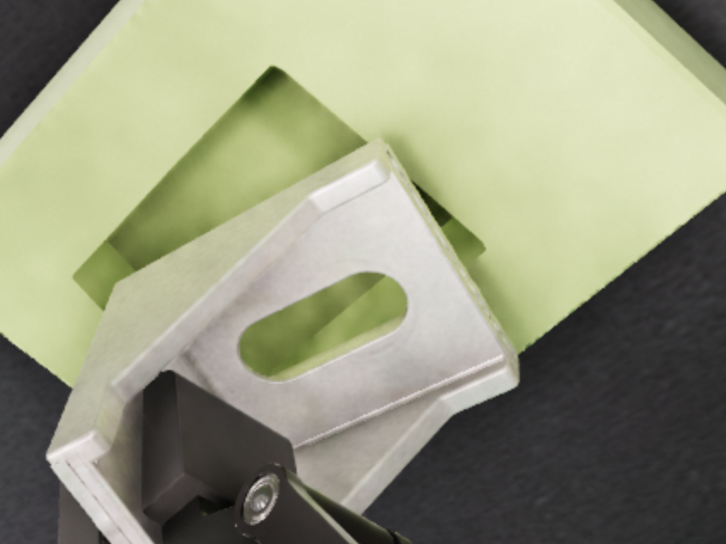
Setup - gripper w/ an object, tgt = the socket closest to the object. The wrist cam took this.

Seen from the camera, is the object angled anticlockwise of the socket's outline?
No

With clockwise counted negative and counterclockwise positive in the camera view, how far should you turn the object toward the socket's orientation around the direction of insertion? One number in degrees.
+16°

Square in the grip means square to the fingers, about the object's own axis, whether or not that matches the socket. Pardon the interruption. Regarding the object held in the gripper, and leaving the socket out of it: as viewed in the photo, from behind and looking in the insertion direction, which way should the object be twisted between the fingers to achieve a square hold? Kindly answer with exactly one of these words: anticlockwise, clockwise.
anticlockwise

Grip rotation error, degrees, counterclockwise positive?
-16°

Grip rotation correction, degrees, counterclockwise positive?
+16°

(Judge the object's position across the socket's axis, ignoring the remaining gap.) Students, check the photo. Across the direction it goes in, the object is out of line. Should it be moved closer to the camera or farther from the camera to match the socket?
Closer

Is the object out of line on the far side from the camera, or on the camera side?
On the far side from the camera, 4 mm.

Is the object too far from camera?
Yes

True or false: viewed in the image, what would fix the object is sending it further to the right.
False

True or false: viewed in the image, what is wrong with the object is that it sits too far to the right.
True
